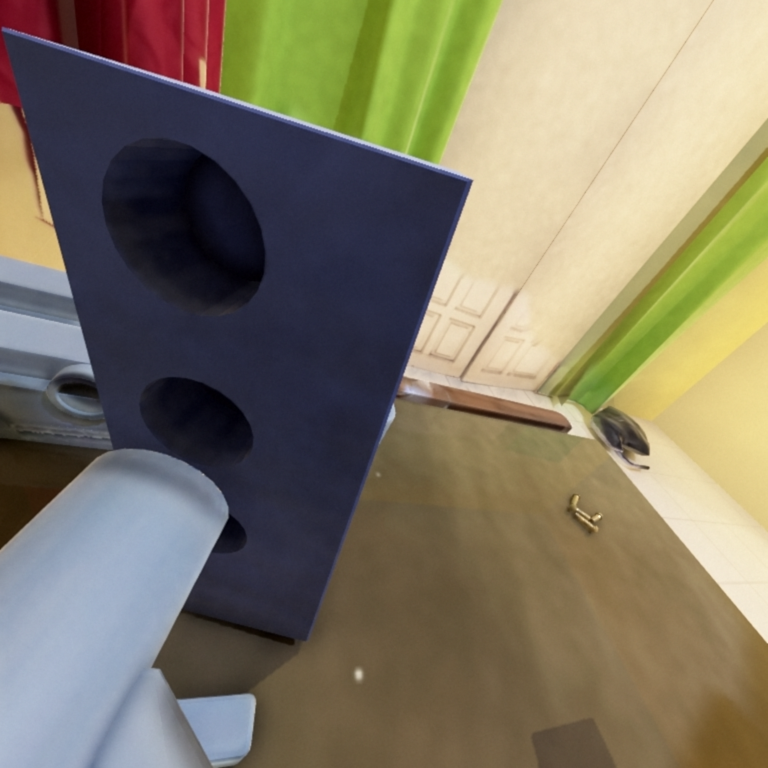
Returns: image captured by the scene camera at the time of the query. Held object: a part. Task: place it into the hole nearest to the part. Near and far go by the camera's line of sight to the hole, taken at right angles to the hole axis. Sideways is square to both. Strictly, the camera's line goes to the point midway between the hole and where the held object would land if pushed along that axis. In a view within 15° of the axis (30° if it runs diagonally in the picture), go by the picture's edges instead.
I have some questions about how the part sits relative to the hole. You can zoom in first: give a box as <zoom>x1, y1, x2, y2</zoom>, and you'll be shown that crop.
<zoom>0, 308, 460, 768</zoom>
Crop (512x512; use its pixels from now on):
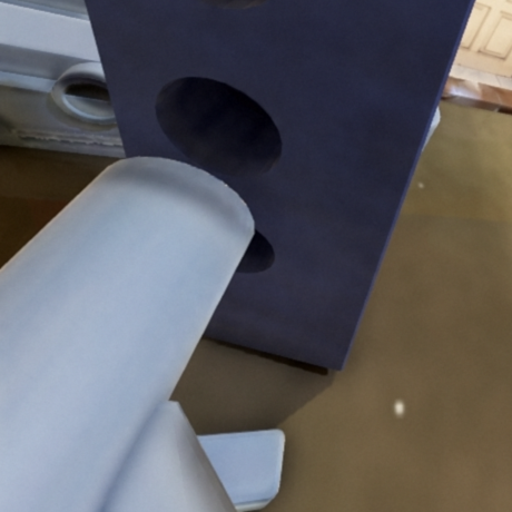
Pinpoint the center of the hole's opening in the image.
(219, 131)
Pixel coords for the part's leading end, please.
(181, 208)
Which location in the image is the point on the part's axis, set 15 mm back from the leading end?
(106, 310)
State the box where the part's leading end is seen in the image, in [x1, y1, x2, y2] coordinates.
[102, 154, 255, 252]
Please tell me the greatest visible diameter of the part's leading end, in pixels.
162
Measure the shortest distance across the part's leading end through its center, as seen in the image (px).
83
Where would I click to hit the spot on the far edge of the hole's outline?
(194, 161)
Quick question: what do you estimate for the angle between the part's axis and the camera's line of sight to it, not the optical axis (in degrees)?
61
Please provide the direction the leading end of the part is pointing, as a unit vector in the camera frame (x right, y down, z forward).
[0.07, -0.56, 0.83]
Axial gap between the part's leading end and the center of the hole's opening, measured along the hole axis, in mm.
16.1 mm
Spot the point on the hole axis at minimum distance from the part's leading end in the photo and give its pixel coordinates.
(158, 199)
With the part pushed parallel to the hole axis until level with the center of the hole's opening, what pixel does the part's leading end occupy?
(237, 139)
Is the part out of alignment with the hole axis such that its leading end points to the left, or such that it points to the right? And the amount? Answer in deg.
3° left
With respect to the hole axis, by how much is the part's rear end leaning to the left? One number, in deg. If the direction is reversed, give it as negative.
-3
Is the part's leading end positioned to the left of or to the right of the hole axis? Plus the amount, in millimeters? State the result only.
3.4 mm right
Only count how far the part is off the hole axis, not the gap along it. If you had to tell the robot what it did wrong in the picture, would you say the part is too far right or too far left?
I'd say it's too far right.
